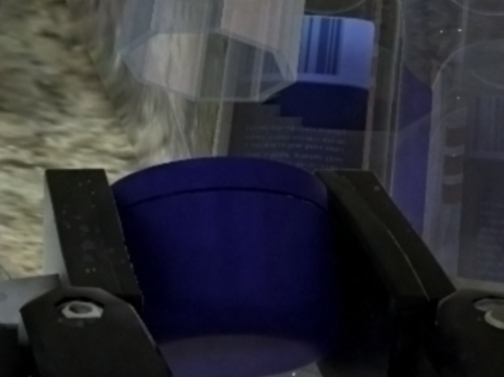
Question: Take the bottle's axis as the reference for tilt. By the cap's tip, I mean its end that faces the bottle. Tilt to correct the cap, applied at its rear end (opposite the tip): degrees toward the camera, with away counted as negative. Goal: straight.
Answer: -2°
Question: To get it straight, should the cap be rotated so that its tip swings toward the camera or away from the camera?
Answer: Toward the camera
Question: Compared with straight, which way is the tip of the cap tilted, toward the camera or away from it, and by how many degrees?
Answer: Away from the camera, 2°
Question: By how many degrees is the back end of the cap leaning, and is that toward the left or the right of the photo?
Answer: 11°, toward the right.
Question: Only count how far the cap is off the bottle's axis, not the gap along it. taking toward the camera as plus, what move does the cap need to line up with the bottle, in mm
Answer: -0.8 mm
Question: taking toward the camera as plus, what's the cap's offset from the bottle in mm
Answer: +0.8 mm
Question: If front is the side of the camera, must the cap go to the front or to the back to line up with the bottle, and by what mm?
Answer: To the back, 0.8 mm.
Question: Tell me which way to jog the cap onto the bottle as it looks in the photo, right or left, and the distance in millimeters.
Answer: Left, 2.8 millimeters
